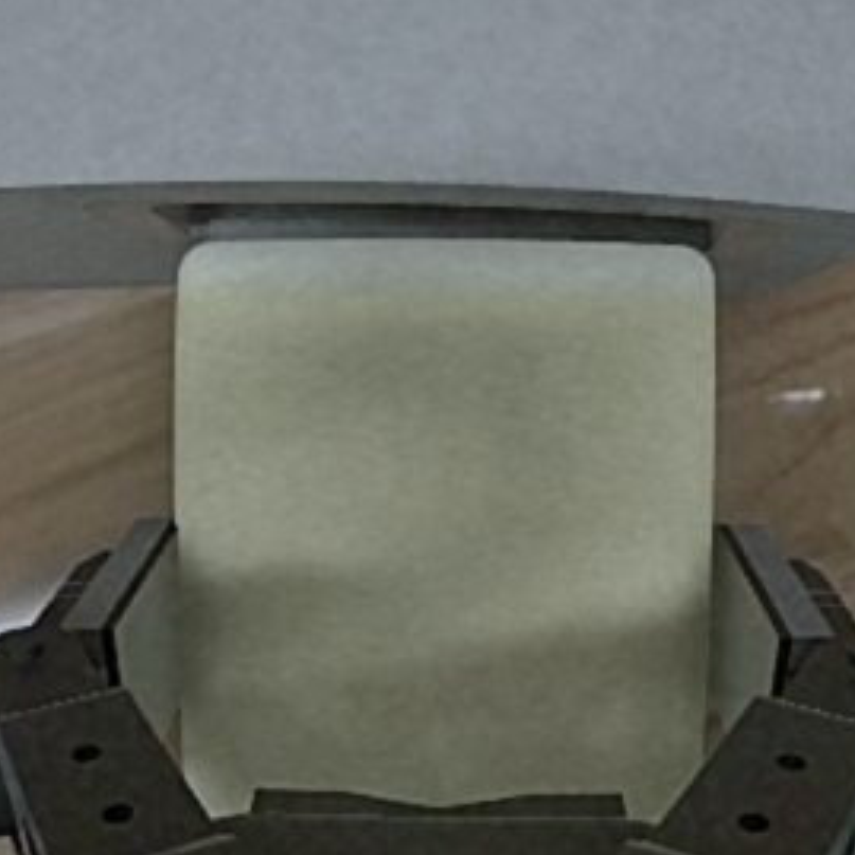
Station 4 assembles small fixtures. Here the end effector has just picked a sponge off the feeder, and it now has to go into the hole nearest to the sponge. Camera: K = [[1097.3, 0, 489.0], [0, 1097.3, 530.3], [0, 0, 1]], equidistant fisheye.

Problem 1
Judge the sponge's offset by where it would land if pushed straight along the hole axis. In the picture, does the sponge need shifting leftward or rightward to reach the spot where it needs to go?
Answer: It needs shifting leftward.
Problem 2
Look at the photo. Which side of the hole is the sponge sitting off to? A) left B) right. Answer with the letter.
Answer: B
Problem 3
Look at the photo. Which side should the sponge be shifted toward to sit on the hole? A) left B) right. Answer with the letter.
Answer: A
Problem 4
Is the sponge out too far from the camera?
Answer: Yes
